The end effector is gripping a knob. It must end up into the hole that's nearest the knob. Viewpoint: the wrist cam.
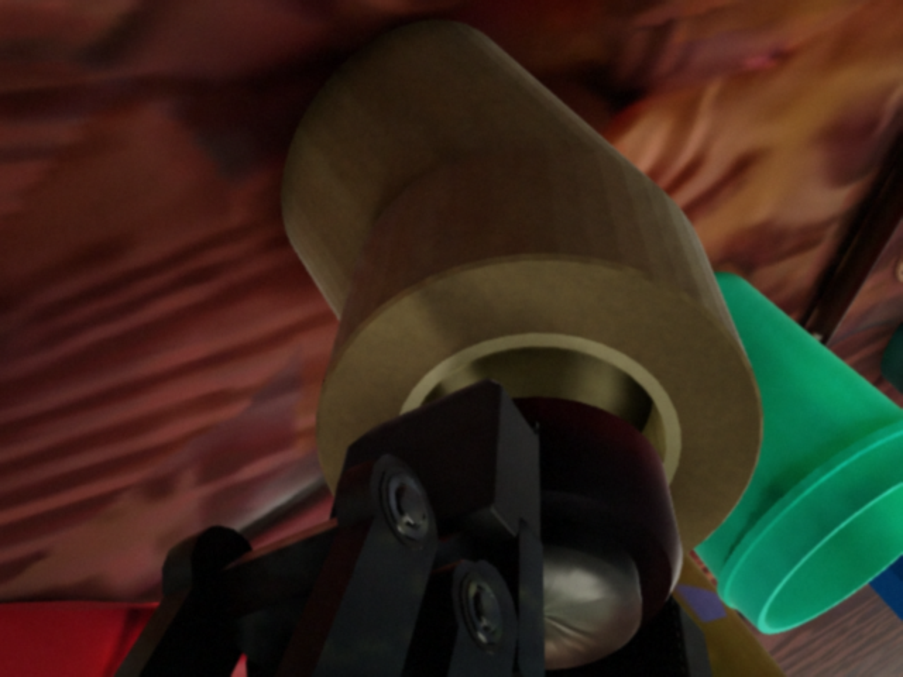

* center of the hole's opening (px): [536, 452]
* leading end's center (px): [540, 487]
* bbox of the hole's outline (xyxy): [408, 346, 666, 543]
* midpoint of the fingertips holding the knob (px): [541, 521]
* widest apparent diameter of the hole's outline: 258 px
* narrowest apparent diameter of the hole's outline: 196 px
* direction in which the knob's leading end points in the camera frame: [0.10, -0.62, 0.77]
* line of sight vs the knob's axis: 48 deg
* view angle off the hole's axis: 41 deg
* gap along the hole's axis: 6.0 mm
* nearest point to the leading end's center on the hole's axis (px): [537, 486]
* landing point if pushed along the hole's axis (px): [538, 453]
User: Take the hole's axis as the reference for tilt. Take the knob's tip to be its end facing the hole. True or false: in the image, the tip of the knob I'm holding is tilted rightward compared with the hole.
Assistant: True
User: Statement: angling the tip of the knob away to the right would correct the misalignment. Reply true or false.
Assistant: false
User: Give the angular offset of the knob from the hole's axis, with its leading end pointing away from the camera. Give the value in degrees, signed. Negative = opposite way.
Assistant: -5
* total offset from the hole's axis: 0.4 mm
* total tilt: 6 deg
